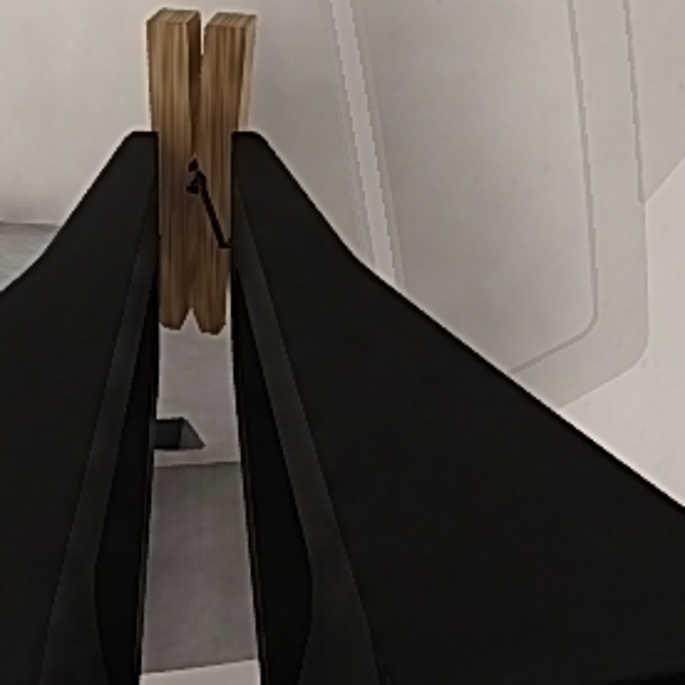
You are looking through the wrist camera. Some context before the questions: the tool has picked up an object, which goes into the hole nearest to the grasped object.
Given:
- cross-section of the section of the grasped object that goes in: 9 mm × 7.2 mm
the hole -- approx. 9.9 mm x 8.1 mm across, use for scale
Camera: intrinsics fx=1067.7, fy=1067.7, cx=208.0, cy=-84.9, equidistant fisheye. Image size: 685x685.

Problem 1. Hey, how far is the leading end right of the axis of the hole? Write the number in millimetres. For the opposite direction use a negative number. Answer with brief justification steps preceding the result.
Leading end at [196, 319], hole at [159, 434]
Gap along the axis ≈ 17.4 mm
Pushed straight in, it lands at [175, 443]
Its miss has a component of 16.8 px right
Scale that way ≈ 8.18 px/mm
Offset = 16.8 / 8.18 = 2.1 mm
=> +2.1

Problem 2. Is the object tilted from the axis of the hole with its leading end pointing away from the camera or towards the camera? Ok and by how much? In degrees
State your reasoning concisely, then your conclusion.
If it were straight, the object would be seen about 67° from end-on
It's seen about 60° from end-on
Its rear end leans 67 - 60 = 7° towards the camera, so its leading end points away from the camera
=> away, 7°

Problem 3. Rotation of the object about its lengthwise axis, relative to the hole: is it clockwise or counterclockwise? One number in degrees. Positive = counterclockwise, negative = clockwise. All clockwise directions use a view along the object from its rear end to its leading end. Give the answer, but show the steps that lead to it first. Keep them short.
Across its leading end, its midline runs from [163, 314] to [230, 323]
Matched to the hole, that would run from [163, 324] to [228, 313]
So it's rolled about 33° clockwise
=> -33

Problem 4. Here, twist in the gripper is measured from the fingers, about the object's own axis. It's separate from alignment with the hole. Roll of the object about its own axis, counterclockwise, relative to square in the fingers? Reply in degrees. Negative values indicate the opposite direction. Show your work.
Across its leading end, its midline runs from [163, 314] to [230, 323]
Square in the fingers, that would run from [162, 318] to [230, 319]
So it's rolled about 13° clockwise
=> -13

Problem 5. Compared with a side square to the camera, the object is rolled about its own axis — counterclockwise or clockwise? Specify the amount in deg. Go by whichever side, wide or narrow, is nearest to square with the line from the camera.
clockwise, 12°

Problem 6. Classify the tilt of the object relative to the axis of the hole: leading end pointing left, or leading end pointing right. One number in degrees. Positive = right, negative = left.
+7

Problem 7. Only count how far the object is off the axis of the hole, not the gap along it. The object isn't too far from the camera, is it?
No, it isn't.

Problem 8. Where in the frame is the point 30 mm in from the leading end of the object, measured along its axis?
[201, 76]

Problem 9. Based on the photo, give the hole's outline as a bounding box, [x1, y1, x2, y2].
[112, 417, 205, 450]

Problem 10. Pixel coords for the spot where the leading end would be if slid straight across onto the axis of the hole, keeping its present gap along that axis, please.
[180, 311]

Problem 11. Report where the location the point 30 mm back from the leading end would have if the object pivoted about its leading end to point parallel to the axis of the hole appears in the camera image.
[237, 72]

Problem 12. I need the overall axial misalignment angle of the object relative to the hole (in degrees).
10°

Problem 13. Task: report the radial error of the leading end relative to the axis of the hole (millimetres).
2.6 mm
